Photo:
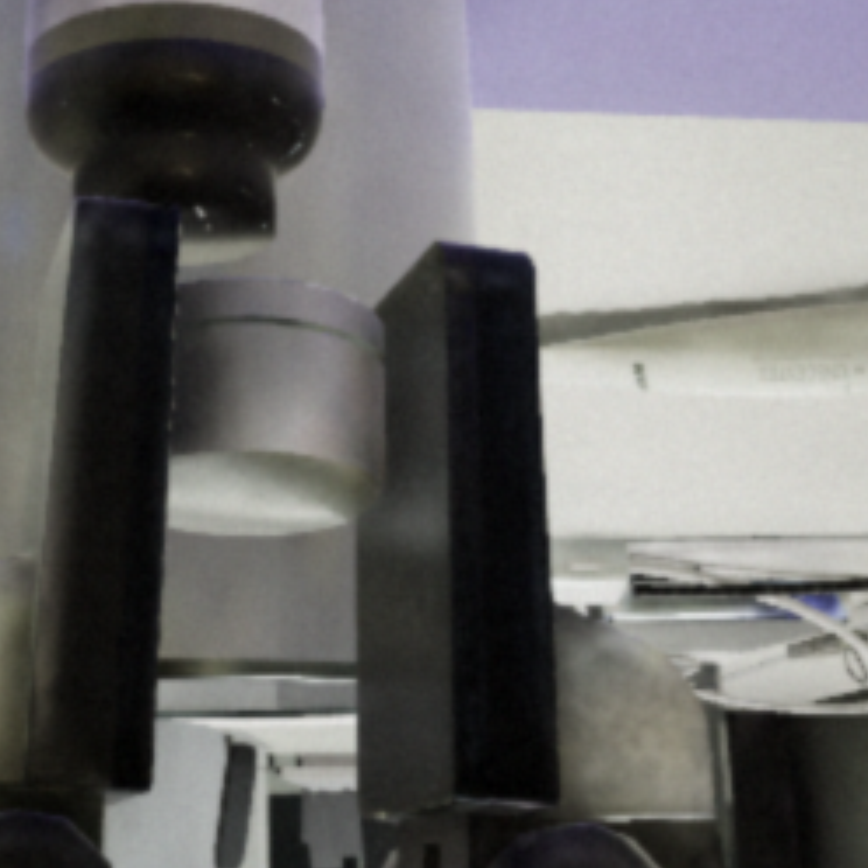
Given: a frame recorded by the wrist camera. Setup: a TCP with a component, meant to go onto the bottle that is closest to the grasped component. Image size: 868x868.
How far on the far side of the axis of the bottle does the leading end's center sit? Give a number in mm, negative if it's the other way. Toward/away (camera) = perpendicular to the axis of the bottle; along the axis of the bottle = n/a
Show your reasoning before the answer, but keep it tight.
Leading end at (247, 333), bottle at (173, 233)
Gap along the axis ≈ 7.1 mm
Pushed straight on, it lands at (247, 247)
Its miss has a component of 13.6 px to the far side
Scale that way ≈ 4.15 px/mm
Offset = 13.6 / 4.15 = 3.3 mm
=> 3.3
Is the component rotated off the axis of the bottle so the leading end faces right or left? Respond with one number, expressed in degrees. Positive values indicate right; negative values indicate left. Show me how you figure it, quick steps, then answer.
Leading end at (247, 333)
10 mm back along its center line: (247, 454)
If it were straight, that would be at (248, 459)
The difference has a component of 1.6 px left
At about 13.14 px/mm, that's 1.6 / 13.14 = 0.1 mm
Its tail end leans asin(0.1 / 10) = 1° that way, so its leading end points right
=> 1
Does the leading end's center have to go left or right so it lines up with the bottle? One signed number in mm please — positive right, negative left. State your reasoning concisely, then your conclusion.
Leading end at (247, 333), bottle at (173, 233)
Gap along the axis ≈ 7.1 mm
Pushed straight on, it lands at (247, 247)
Its miss has a component of 74.0 px right
Scale that way ≈ 12.64 px/mm
Offset = 74.0 / 12.64 = 5.9 mm
=> -5.9
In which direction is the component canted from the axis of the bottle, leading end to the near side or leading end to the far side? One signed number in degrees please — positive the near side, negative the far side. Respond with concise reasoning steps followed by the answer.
Leading end at (247, 333)
10 mm back along its center line: (247, 454)
If it were straight, that would be at (248, 459)
The difference has a component of 3.4 px to the near side
At about 2.68 px/mm, that's 3.4 / 2.68 = 1.3 mm
Its tail end leans asin(1.3 / 10) = 7° that way, so its leading end points to the far side
=> -7
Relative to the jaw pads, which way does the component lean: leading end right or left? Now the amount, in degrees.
0°
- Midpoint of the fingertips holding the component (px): (275, 271)
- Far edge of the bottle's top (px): (175, 266)
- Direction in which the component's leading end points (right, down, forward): [0.01, -0.89, 0.46]
